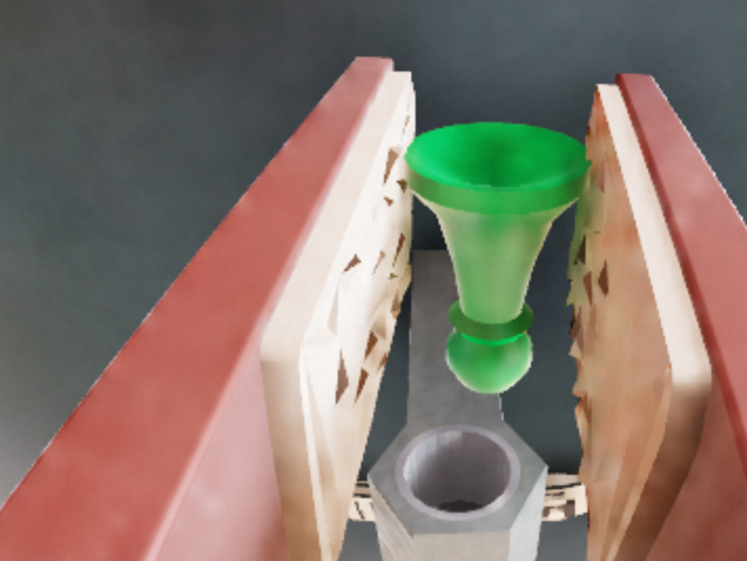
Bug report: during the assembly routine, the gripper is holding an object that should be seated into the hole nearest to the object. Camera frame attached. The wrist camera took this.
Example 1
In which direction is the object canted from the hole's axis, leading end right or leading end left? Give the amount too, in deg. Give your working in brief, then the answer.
Leading end at (487,381)
20 mm back along its center line: (495,215)
If it were straight, that would be at (489,229)
The difference has a component of 6.5 px right
At about 10.94 px/mm, that's 6.5 / 10.94 = 0.6 mm
Its back end leans asin(0.6 / 20) = 2° that way, so its leading end points left
Answer: Left, 2 degrees
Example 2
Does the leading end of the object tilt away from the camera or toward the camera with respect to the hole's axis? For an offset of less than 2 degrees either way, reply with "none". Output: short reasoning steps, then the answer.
Leading end at (487,381)
20 mm back along its center line: (495,215)
If it were straight, that would be at (489,229)
The difference has a component of 15.4 px away from the camera
At about 6.11 px/mm, that's 15.4 / 6.11 = 2.5 mm
Its back end leans asin(2.5 / 20) = 7° that way, so its leading end points toward the camera
Answer: Toward
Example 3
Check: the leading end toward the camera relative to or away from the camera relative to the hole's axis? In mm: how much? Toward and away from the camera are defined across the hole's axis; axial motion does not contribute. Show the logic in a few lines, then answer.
Leading end at (487,381), hole at (457,470)
Gap along the axis ≈ 12.3 mm
Pushed straight in, it lands at (486,450)
Its miss has a component of 19.4 px away from the camera
Scale that way ≈ 6.63 px/mm
Offset = 19.4 / 6.63 = 2.9 mm
Answer: Away, 2.9 mm
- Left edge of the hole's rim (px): (404,469)
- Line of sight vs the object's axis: 50 degrees
